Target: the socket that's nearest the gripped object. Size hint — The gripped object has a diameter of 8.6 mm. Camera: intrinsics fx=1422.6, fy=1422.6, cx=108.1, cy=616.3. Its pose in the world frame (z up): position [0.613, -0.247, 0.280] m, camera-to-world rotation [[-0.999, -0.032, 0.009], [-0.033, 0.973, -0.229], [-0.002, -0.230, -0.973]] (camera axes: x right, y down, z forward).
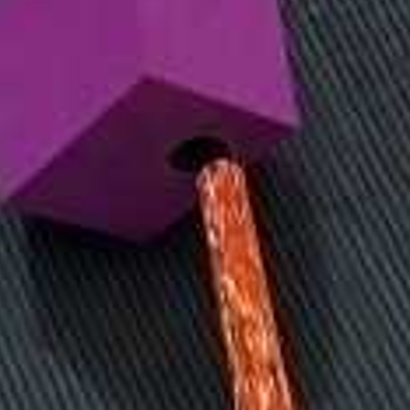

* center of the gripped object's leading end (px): (220, 179)
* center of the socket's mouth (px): (198, 155)
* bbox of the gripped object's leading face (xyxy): [197, 158, 243, 199]
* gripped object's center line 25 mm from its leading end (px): (235, 257)
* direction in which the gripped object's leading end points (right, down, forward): [-0.05, -0.75, 0.66]
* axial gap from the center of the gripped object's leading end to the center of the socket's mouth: 8.9 mm
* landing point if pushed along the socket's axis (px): (213, 136)
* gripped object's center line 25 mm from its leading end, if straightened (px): (239, 302)
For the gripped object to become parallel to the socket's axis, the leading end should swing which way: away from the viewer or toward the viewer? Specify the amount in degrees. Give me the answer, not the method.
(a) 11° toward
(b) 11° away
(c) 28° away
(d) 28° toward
d
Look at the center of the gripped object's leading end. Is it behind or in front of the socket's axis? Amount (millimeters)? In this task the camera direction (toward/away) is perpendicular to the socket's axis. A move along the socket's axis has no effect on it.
in front, 5.5 mm
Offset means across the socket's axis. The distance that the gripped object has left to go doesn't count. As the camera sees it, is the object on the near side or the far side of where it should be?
the near side
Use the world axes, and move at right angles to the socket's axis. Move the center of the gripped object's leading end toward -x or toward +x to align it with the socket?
+x
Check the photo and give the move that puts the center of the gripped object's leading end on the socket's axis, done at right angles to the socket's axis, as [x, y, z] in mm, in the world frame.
[2.4, 0.4, -5.9]
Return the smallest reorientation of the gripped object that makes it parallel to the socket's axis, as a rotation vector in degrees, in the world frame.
[-28, -4, 3]
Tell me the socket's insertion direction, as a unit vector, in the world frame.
[0.16, -0.99, 0.00]
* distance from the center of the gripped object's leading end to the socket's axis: 6.4 mm
